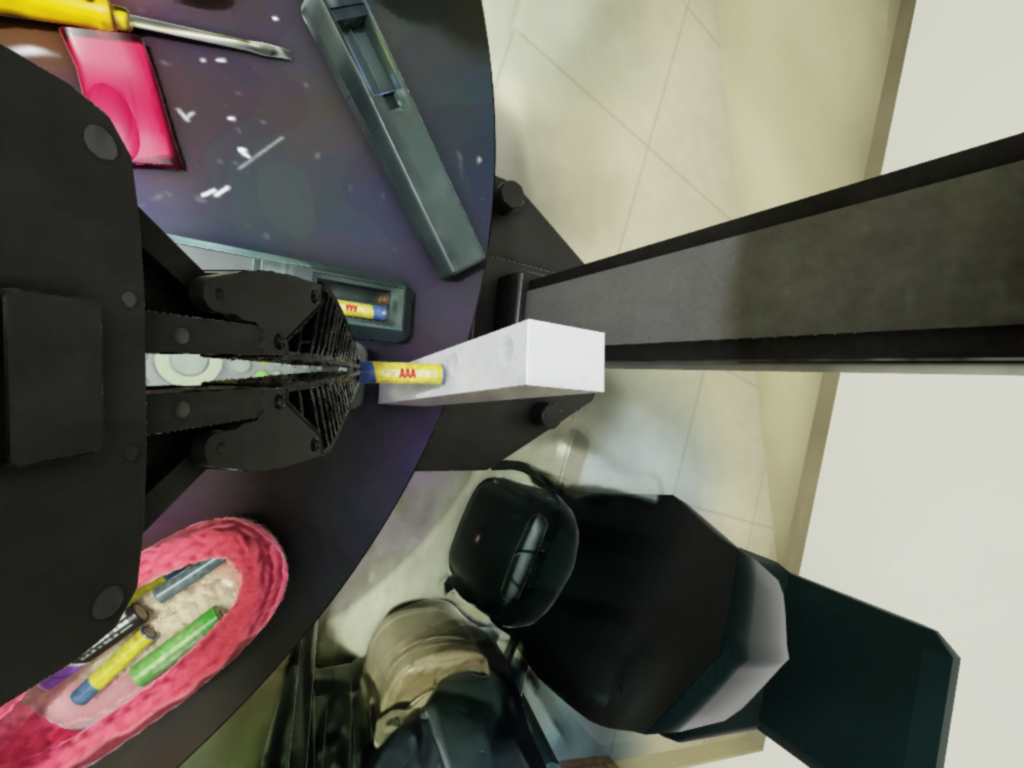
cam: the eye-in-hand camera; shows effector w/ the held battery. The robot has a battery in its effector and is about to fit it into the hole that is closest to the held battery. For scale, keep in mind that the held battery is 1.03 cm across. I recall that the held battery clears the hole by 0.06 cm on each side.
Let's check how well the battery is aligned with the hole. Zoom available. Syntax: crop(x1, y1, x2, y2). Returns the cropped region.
crop(360, 320, 470, 430)
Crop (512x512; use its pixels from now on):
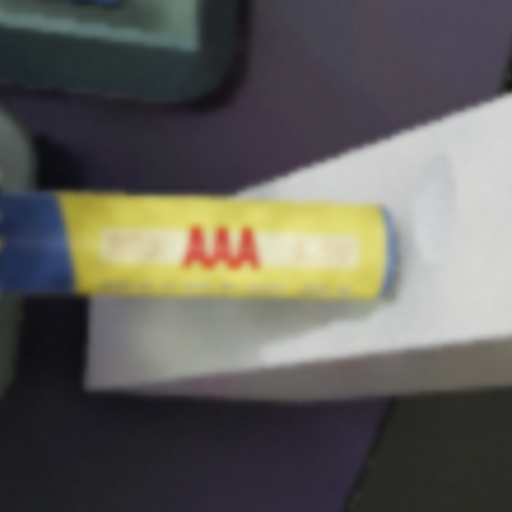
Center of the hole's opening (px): [434, 208]
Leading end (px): [385, 251]
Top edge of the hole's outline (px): [439, 153]
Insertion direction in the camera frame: [0.86, 0.08, 0.51]
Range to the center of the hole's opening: 21.5 cm
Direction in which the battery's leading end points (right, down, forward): [0.93, 0.02, 0.38]
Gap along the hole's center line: 2 mm
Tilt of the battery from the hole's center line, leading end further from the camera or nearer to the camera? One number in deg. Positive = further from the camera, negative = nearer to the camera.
-8
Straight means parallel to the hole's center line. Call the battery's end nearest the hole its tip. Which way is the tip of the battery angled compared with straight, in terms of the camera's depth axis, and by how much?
Toward the camera, 8°
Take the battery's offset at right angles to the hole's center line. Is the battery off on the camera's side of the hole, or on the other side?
the other side
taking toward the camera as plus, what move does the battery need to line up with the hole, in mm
+7 mm
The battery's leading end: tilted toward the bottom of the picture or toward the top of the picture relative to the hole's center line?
Up
